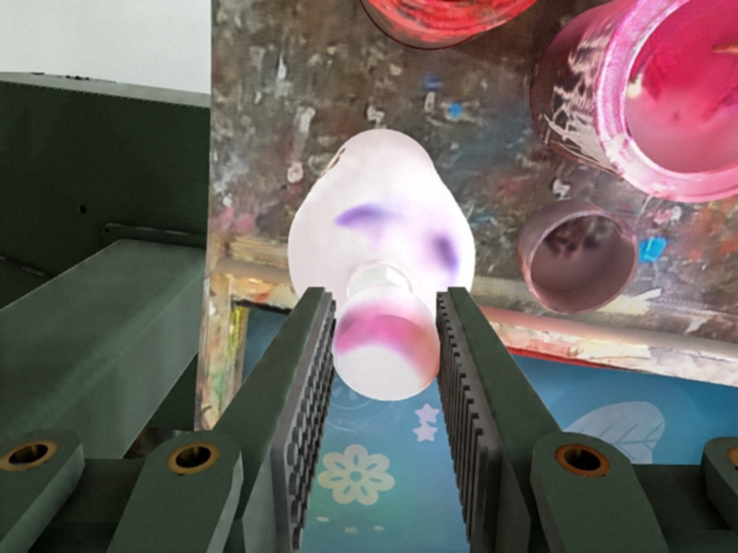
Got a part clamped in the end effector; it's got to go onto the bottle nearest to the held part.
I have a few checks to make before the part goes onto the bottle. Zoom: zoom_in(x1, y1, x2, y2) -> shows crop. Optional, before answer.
zoom_in(280, 160, 500, 380)
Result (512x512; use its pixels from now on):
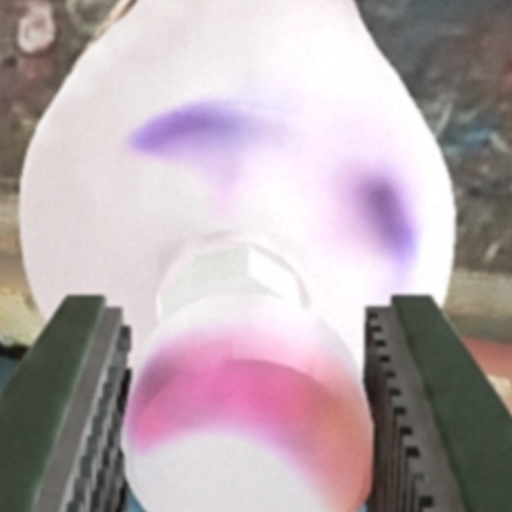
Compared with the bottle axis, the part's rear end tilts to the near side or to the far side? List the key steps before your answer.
Leading end at (247, 398)
10 mm back along its center line: (247, 437)
If it were straight, that would be at (246, 440)
The difference has a component of 3.0 px to the near side
At about 7.98 px/mm, that's 3.0 / 7.98 = 0.4 mm
Its rear end leans asin(0.4 / 10) = 2° that way, so its leading end points to the far side
So: near side
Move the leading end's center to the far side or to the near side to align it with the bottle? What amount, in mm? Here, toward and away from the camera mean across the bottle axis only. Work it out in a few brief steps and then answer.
Leading end at (247, 398), bottle at (232, 344)
Gap along the axis ≈ 34.1 mm
Pushed straight on, it lands at (250, 289)
Its miss has a component of 56.4 px to the near side
Scale that way ≈ 6.26 px/mm
Offset = 56.4 / 6.26 = 9.0 mm
So: 9.0 mm to the far side
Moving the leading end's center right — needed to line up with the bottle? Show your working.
Leading end at (247, 398), bottle at (232, 344)
Gap along the axis ≈ 34.1 mm
Pushed straight on, it lands at (250, 289)
Its miss has a component of 15.3 px right
Scale that way ≈ 6.83 px/mm
Offset = 15.3 / 6.83 = 2.2 mm
So: no
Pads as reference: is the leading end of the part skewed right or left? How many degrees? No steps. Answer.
0 deg
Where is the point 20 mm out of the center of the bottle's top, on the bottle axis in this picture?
(228, 408)
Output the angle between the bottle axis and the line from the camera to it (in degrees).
25
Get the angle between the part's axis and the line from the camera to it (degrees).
25
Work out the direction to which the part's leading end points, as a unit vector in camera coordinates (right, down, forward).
[0.03, -0.33, 0.94]
